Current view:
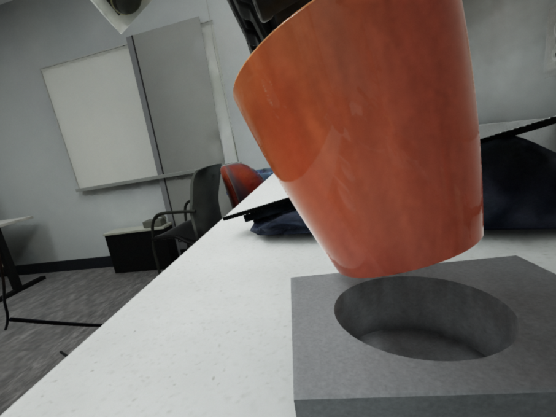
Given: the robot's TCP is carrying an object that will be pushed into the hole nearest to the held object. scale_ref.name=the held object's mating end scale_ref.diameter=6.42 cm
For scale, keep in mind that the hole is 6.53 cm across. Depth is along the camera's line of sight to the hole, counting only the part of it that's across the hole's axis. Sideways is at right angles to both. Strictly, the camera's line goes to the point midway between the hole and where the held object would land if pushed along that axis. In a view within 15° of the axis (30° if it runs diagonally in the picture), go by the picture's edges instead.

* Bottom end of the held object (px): (403, 253)
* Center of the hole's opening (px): (415, 308)
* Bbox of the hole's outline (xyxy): [334, 276, 520, 361]
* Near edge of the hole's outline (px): (417, 359)
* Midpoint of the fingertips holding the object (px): (331, 120)
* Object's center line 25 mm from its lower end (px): (381, 191)
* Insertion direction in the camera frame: [0.16, 0.95, 0.26]
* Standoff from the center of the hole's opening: 27 mm
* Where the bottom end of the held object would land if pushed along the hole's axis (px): (405, 317)
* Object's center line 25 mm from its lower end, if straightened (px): (401, 188)
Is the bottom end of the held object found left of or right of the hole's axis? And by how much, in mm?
3 mm left
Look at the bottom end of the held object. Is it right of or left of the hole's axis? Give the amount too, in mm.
3 mm left
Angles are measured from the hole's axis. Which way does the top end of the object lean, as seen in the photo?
Left
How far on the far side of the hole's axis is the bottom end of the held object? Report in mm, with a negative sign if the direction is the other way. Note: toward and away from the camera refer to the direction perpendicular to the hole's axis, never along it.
-7
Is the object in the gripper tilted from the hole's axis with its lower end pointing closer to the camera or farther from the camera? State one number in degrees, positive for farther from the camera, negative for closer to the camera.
-6
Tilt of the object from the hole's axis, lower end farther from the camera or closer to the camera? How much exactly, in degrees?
6 deg closer
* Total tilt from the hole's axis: 17 deg
